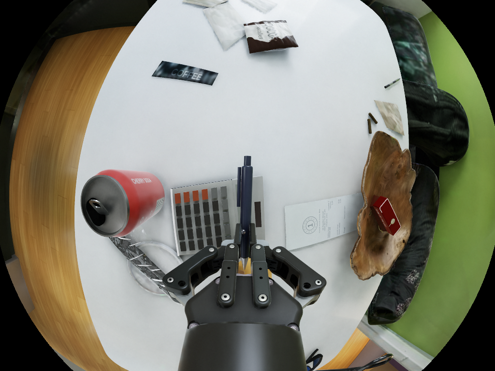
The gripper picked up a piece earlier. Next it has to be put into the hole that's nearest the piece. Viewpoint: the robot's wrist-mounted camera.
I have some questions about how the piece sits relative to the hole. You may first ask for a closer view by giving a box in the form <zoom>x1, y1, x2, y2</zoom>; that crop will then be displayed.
<zoom>190, 210, 290, 310</zoom>
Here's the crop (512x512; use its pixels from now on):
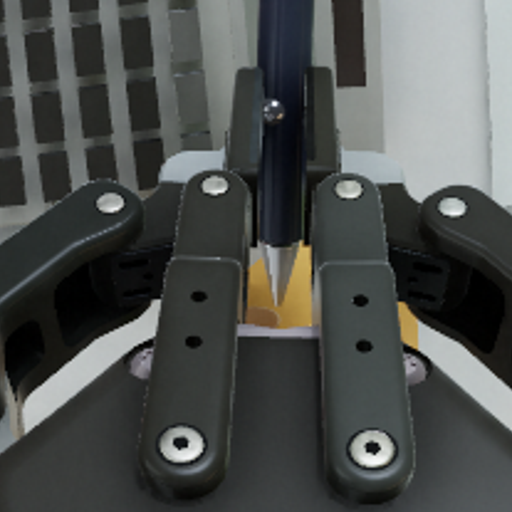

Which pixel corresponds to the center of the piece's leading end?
(277, 305)

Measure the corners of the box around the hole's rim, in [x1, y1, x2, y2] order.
[220, 307, 278, 337]

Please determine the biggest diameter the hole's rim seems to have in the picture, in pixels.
58 px

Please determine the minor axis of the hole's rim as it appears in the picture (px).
29 px

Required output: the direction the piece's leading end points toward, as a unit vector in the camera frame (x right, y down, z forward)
[-0.03, 1.00, 0.06]

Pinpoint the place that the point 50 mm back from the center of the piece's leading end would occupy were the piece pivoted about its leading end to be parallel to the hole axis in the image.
(257, 117)

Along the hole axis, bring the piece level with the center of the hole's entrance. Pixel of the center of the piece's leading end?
(280, 324)

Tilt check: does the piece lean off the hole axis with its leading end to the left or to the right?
left

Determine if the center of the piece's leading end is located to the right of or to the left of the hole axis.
right

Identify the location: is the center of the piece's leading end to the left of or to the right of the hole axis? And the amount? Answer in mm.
right, 7.4 mm

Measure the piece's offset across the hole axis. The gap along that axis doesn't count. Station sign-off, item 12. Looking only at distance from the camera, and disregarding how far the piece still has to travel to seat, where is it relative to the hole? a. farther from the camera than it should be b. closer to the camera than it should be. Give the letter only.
b

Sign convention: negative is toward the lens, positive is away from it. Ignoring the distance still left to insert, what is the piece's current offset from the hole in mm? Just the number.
-3.0
